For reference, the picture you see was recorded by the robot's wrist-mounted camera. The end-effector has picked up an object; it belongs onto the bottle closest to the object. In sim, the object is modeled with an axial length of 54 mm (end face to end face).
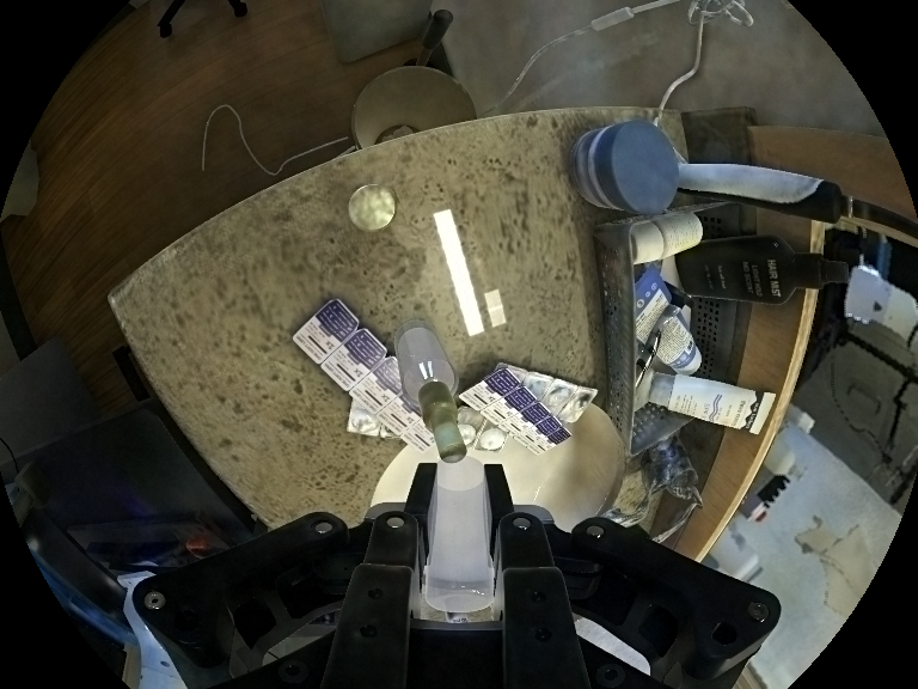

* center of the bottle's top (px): (454, 454)
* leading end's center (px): (458, 473)
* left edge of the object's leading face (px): (432, 477)
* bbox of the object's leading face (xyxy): [431, 455, 485, 490]
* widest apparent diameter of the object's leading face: 54 px
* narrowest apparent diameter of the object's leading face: 36 px
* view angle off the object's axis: 46°
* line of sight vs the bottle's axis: 45°
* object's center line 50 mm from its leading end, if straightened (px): (498, 585)
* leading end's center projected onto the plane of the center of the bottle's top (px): (451, 452)
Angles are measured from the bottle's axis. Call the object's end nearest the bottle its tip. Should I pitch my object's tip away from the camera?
No.
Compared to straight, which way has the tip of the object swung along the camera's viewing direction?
Away from the camera
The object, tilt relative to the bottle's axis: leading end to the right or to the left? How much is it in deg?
right, 13°
